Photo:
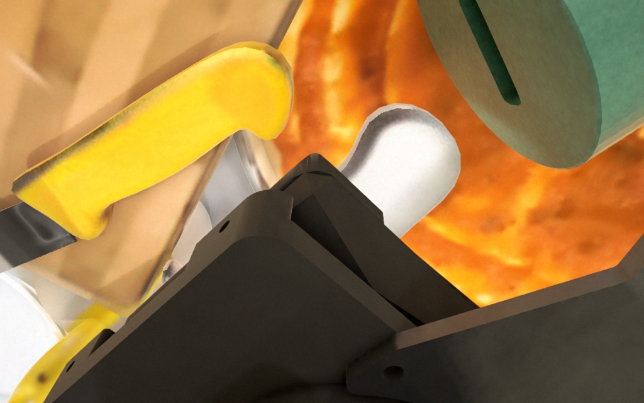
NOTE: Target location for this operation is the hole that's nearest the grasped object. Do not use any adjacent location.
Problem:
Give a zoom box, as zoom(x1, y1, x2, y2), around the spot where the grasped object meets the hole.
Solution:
zoom(370, 0, 610, 240)
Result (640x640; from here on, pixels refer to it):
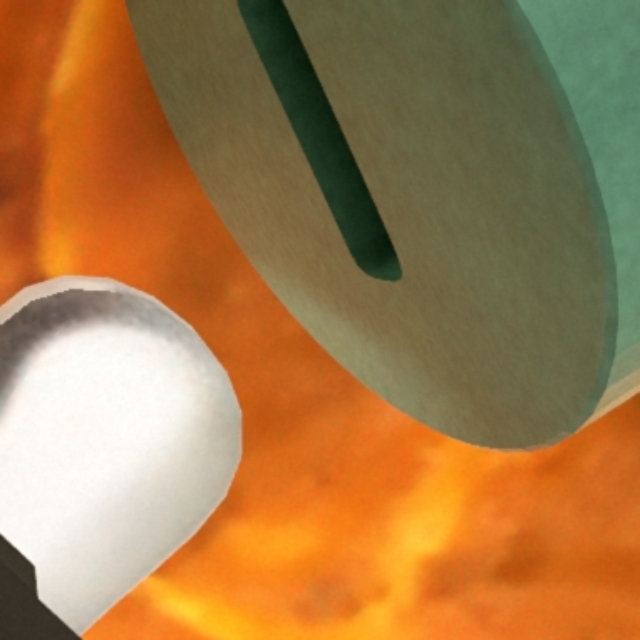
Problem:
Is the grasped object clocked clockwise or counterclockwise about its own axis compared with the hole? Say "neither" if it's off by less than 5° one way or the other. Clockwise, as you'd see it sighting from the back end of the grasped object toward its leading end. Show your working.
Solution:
Across its leading end, its midline runs from (162, 290) to (242, 389)
Matched to the hole, that would run from (162, 290) to (242, 388)
So it's rolled about 1° counterclockwise
=> neither
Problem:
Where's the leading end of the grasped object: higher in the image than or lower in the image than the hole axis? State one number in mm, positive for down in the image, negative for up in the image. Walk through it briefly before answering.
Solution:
Leading end at (203, 340), hole at (320, 138)
Gap along the axis ≈ 25.9 mm
Pushed straight in, it lands at (372, 231)
Its miss has a component of 105.2 px down in the image
Scale that way ≈ 7.8 px/mm
Offset = 105.2 / 7.8 = 13.5 mm
=> 13.5
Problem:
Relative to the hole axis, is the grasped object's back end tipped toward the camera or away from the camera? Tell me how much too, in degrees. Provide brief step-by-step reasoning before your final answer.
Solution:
If it were straight, the grasped object would be seen about 74° from end-on
It's seen about 89° from end-on
Its back end leans 89 - 74 = 15° away from the camera, so its leading end points toward the camera
=> away, 15°
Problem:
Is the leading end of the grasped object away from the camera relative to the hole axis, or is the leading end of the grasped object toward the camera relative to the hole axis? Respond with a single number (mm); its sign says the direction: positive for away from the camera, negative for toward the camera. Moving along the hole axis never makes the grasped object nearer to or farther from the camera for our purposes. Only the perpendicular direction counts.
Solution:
1.7
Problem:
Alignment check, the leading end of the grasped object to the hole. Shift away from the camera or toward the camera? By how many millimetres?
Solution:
toward, 1.7 mm
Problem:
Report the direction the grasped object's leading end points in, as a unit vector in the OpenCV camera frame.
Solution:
[0.74, -0.62, -0.26]
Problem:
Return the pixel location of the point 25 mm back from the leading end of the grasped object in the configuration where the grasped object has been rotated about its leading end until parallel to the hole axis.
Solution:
(40, 445)
